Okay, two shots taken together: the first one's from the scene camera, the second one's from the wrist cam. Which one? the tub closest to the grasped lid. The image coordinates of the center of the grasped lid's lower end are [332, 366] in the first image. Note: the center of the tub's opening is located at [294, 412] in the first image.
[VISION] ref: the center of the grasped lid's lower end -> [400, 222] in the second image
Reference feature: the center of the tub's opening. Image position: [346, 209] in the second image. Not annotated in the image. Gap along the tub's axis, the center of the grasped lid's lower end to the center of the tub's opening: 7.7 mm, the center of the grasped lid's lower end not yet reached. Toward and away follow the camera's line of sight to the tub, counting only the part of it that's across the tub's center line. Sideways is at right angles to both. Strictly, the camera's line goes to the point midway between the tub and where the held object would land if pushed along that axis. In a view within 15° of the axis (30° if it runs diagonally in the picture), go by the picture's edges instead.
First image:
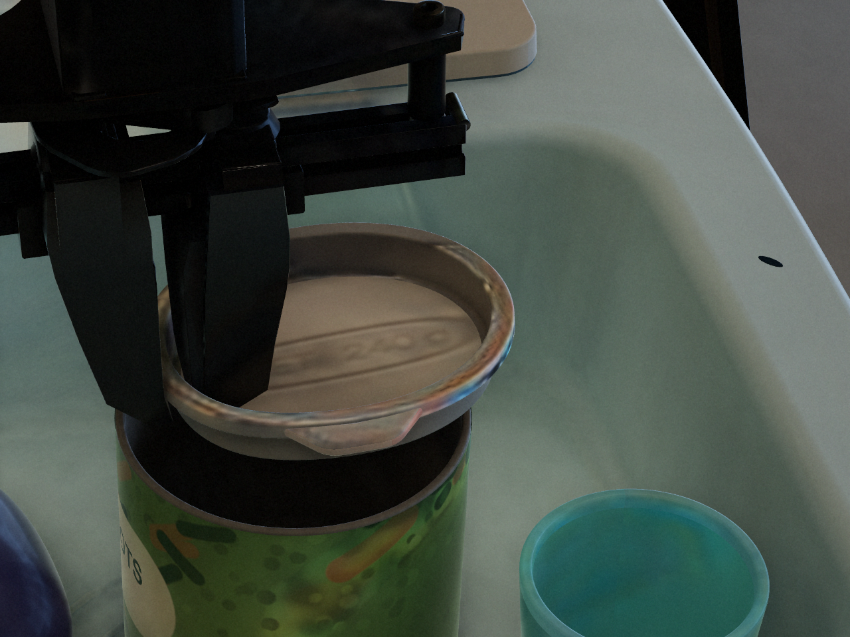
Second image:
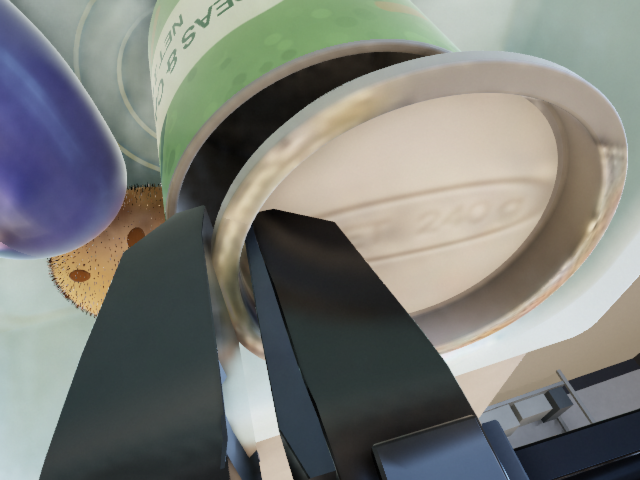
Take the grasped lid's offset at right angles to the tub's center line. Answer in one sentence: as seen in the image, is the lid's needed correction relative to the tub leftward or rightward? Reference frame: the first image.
Its needed correction is leftward.

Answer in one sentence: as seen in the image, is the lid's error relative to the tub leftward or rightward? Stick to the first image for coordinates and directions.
Its error is rightward.

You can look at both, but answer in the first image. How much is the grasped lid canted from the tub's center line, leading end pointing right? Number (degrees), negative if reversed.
+6

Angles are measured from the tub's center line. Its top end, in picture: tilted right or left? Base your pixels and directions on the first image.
left

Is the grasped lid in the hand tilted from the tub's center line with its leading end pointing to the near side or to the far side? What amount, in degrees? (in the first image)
Near side, 5°

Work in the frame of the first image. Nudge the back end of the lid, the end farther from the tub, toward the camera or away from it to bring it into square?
Toward the camera

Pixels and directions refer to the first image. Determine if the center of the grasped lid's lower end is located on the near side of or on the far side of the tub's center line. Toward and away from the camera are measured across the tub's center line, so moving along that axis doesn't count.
Far side

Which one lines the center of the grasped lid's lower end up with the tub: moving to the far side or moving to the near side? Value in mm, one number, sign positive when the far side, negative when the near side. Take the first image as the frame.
-3.5
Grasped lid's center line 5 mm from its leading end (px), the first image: [330, 343]
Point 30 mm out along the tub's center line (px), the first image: [297, 276]
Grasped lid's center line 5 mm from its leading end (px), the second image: [411, 242]
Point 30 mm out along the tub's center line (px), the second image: [417, 356]
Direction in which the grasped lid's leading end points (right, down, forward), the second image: [-0.21, -0.68, 0.70]
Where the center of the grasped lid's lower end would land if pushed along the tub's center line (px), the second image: [383, 192]
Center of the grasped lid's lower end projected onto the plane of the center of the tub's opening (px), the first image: [331, 400]

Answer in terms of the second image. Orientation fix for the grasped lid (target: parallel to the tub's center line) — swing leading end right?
No

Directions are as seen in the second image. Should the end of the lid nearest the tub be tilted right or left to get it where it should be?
left
